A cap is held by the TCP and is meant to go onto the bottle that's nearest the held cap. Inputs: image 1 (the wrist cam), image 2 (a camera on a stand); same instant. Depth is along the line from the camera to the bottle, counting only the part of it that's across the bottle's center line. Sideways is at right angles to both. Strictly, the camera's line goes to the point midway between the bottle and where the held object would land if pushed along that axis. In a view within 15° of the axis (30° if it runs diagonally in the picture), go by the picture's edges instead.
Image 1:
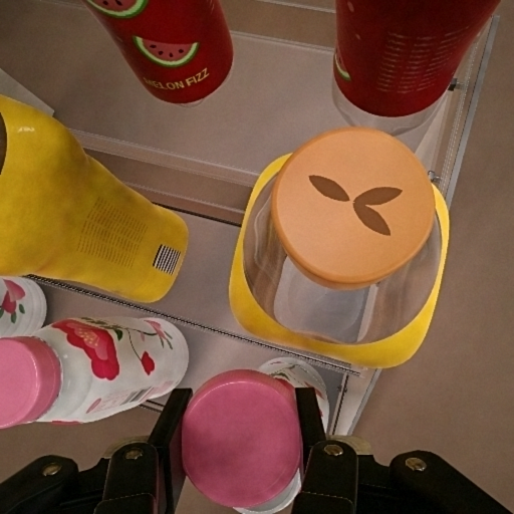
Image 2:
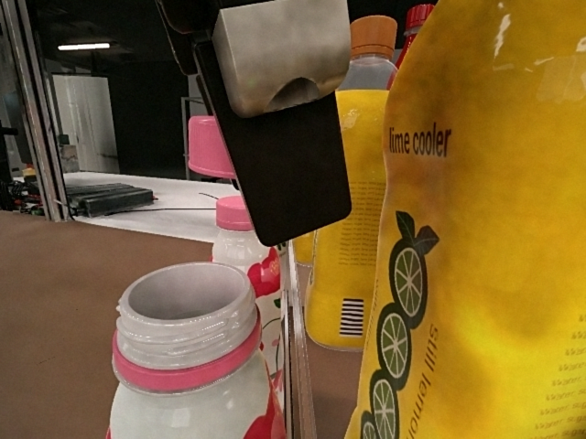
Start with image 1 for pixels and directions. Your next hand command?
Tilt the cap's tail end 6° left, pivoting on its leading end. Move the cap 10.8 mm right and 19.4 mm away from the camera. Then push it straight on.
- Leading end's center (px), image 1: (242, 432)
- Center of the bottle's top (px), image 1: (256, 470)
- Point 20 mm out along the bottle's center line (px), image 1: (249, 487)
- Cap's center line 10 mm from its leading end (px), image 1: (240, 440)
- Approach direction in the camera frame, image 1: [0.13, 0.16, 0.98]
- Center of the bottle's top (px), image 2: (190, 286)
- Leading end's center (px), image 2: (267, 163)
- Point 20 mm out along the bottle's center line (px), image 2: (185, 219)
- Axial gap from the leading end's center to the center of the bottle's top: 35.0 mm
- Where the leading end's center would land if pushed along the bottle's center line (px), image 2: (265, 277)
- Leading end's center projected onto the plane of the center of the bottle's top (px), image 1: (256, 412)
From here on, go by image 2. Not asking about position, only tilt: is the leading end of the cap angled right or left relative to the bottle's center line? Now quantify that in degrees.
2° right
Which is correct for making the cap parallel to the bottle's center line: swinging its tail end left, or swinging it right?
Right
